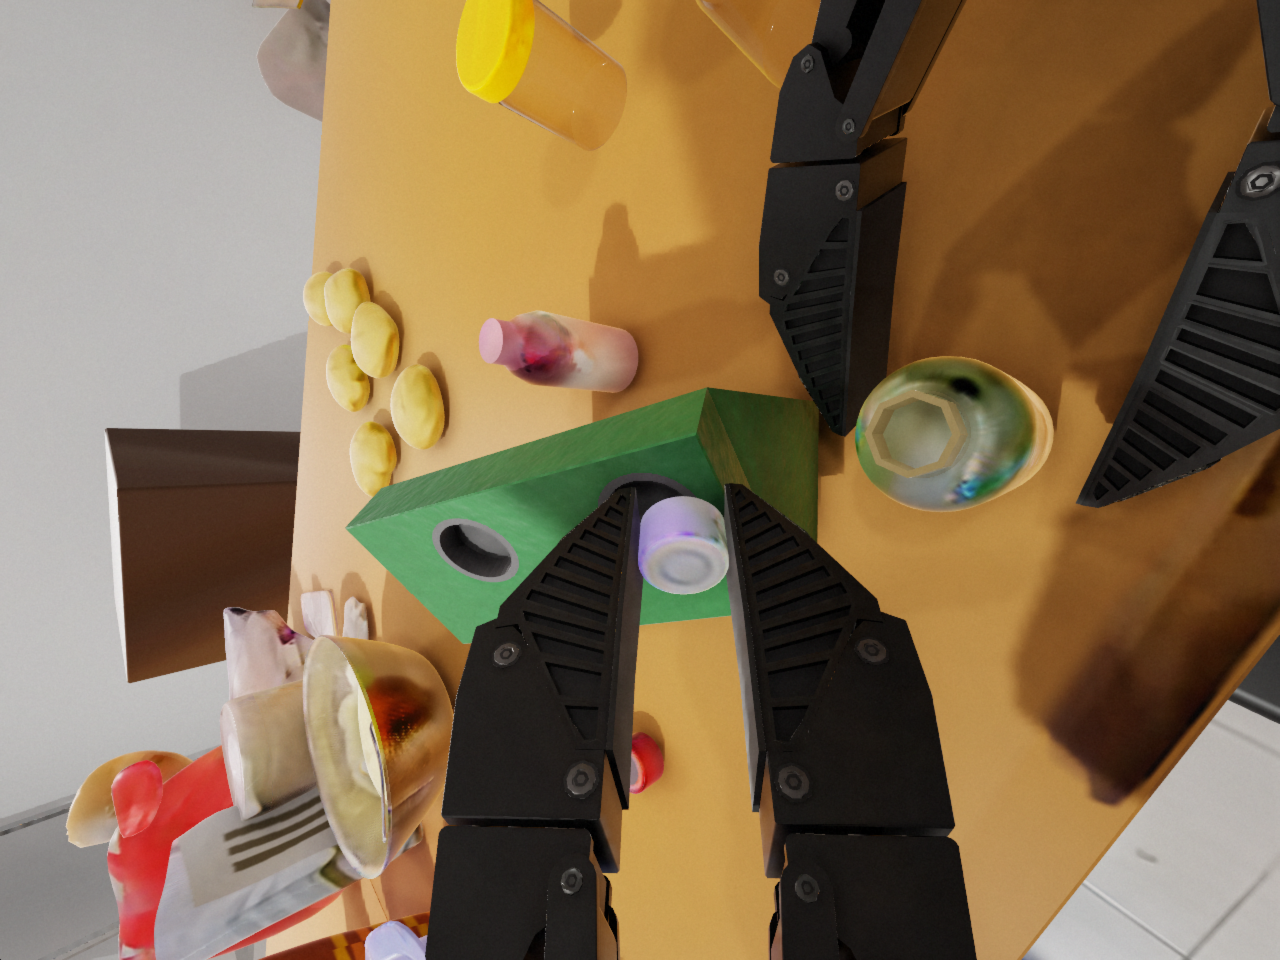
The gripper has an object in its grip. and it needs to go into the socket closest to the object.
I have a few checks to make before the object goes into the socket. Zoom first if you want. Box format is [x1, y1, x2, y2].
[570, 410, 850, 690]
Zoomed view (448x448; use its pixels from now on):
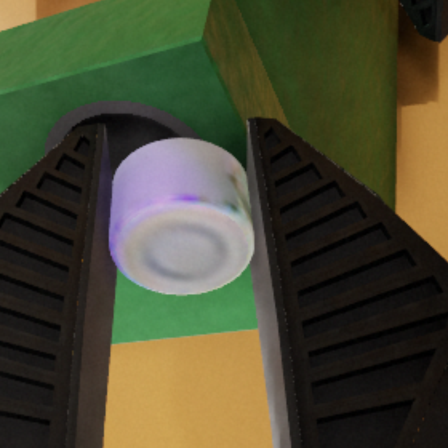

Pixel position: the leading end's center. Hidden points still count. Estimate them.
(179, 184)

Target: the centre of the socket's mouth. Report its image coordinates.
(129, 169)

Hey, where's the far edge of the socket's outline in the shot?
(118, 216)

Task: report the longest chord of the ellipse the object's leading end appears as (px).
135 px

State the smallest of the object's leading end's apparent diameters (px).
97 px

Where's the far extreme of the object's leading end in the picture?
(167, 230)

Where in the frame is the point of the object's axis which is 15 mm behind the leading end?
(181, 250)

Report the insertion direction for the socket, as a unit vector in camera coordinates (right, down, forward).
[0.21, -0.63, 0.75]

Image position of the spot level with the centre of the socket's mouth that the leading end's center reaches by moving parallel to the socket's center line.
(182, 174)

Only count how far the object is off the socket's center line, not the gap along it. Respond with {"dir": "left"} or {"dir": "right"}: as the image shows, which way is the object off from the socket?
{"dir": "right"}

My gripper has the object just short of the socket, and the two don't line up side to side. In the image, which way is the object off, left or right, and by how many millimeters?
Right, 9 mm

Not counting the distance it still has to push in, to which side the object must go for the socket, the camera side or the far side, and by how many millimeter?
To the far side, 2 mm.

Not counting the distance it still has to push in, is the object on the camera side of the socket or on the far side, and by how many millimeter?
On the camera side, 2 mm.

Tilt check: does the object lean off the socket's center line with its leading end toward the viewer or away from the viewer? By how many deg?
Away, 3 deg
